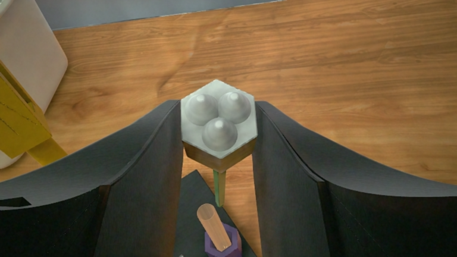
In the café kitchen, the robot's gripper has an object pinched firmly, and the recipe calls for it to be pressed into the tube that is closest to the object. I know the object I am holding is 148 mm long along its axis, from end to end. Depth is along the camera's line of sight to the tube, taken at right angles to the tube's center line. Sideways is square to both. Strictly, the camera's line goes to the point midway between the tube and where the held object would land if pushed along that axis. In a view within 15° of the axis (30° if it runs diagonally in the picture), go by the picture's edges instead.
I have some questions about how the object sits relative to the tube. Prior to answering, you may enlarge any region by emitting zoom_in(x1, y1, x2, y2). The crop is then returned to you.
zoom_in(170, 157, 270, 257)
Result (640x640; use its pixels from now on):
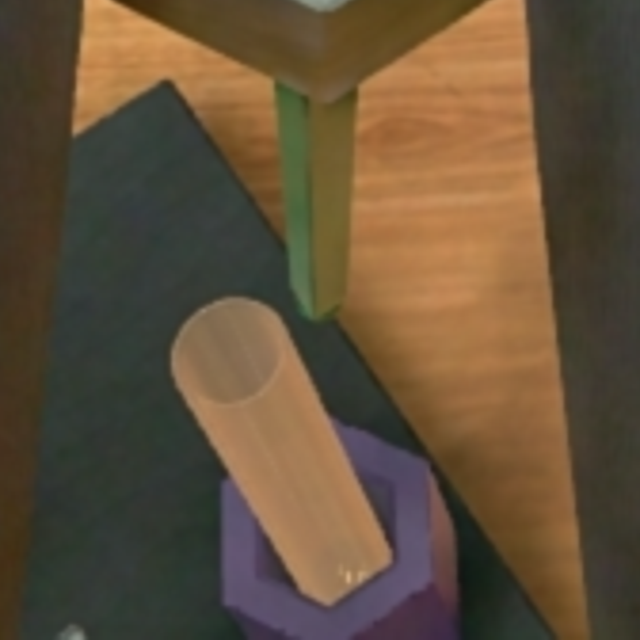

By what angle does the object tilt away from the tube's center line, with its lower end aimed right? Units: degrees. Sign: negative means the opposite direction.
-3

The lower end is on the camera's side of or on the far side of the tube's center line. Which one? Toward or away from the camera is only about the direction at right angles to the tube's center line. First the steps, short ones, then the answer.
Lower end at [319, 300], tube at [230, 353]
Gap along the axis ≈ 20.2 mm
Pushed straight in, it lands at [356, 383]
Its miss has a component of 84.5 px towards the camera
Scale that way ≈ 8.91 px/mm
Offset = 84.5 / 8.91 = 9.5 mm
Final answer: Camera's side

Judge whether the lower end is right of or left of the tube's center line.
Right

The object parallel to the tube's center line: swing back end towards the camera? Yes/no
No
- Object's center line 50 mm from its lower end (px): [317, 197]
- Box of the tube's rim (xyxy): [180, 306, 280, 402]
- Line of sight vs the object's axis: 9 degrees
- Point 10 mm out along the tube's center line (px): [208, 313]
